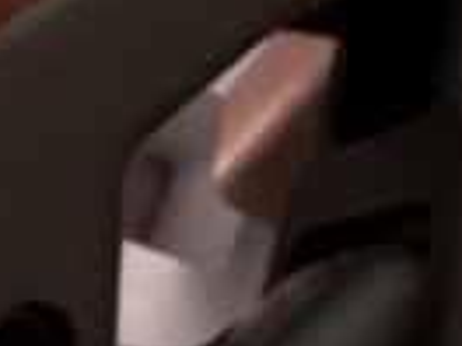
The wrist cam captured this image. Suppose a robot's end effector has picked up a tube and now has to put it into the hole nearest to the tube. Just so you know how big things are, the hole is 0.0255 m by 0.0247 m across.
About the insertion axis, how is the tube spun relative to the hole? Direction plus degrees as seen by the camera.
CW 2°
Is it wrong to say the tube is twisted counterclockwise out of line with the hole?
Yes
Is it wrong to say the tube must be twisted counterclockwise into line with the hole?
No
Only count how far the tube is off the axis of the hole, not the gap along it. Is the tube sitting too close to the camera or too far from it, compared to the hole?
Too far
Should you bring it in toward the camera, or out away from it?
In toward the camera
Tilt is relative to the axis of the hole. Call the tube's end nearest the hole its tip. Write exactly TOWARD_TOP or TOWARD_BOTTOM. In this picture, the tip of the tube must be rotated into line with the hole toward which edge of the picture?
TOWARD_TOP
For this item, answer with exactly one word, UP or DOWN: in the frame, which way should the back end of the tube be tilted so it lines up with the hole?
DOWN
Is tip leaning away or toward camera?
toward
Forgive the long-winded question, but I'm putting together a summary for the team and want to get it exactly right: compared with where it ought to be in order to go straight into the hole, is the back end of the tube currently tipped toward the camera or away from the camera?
Away
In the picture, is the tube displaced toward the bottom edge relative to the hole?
Yes
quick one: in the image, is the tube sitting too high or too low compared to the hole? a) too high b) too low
b
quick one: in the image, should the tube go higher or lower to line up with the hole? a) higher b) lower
a
